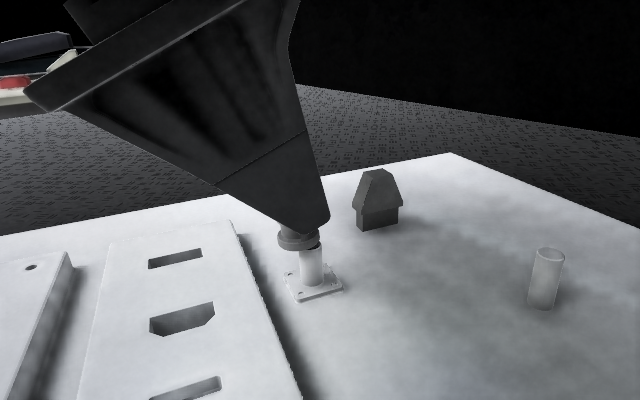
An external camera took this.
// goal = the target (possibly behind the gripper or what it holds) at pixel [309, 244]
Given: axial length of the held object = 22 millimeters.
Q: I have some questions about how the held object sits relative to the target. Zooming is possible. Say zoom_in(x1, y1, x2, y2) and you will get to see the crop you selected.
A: zoom_in(270, 190, 370, 290)
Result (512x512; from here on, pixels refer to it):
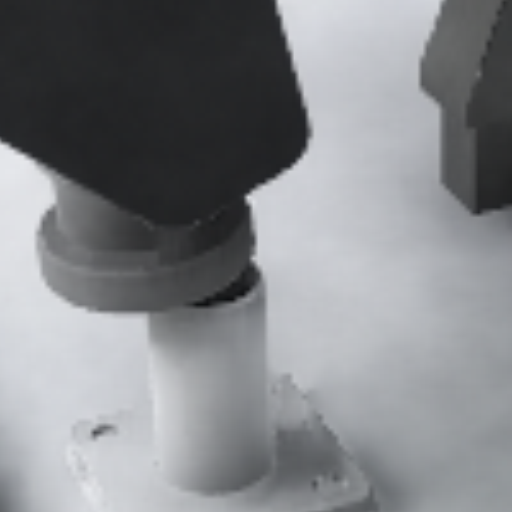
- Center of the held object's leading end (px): (148, 259)
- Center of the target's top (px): (203, 277)
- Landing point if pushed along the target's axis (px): (151, 287)
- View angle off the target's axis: 59°
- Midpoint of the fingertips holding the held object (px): (191, 130)
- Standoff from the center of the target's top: 0.002 m

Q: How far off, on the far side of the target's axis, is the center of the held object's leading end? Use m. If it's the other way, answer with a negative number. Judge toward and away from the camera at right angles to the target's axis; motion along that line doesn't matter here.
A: -0.001
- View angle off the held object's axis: 60°

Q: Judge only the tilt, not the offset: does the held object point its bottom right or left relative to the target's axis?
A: Right

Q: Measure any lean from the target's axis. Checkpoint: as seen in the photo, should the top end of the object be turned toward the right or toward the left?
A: right
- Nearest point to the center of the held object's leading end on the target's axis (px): (201, 250)
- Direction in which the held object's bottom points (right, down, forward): [0.10, 0.91, 0.41]
